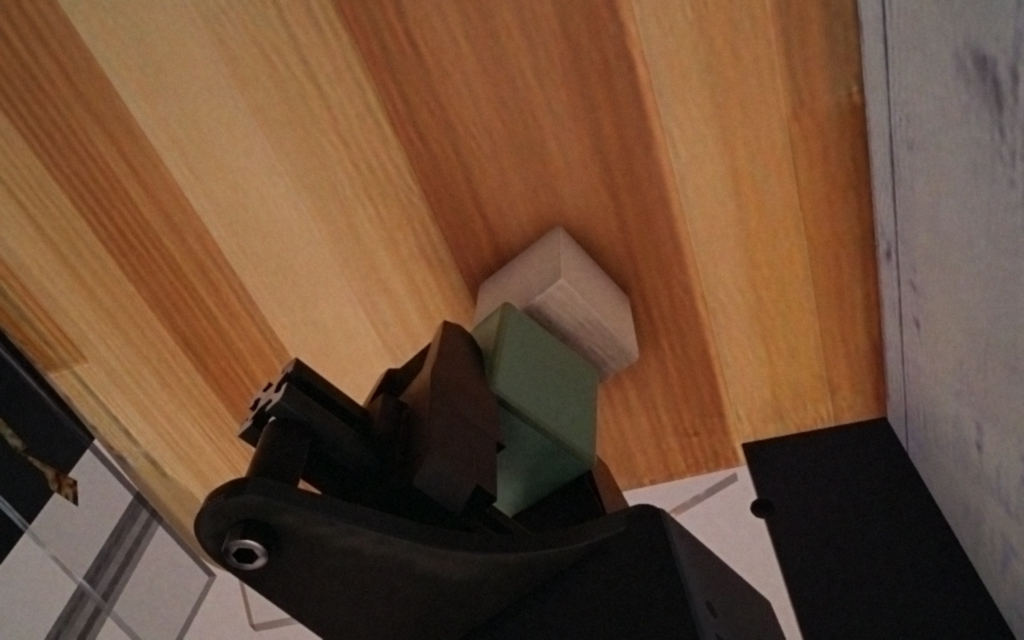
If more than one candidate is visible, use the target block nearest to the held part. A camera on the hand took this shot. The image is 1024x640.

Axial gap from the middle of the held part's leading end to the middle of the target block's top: 8.7 mm
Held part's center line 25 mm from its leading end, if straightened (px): x=506, y=444
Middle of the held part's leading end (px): x=511, y=368

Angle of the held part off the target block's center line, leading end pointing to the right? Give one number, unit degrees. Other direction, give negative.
+4

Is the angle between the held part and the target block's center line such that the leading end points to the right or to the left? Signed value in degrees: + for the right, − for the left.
+4

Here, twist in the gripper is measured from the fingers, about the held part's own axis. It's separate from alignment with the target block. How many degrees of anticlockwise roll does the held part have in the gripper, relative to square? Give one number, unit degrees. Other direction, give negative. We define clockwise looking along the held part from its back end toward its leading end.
+6

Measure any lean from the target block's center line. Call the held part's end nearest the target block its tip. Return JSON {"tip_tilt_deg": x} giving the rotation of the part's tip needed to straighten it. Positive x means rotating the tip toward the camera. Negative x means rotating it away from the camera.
{"tip_tilt_deg": -4}
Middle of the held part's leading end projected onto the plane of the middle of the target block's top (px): x=512, y=346

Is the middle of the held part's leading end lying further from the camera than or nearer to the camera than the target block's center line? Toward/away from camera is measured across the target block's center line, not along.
Nearer
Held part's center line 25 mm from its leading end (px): x=497, y=450
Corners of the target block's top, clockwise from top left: x=468, y=346, x=561, y=278, x=641, y=360, x=549, y=418

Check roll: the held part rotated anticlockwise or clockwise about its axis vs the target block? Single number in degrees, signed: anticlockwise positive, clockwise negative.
+6

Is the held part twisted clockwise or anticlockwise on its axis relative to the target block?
Anticlockwise
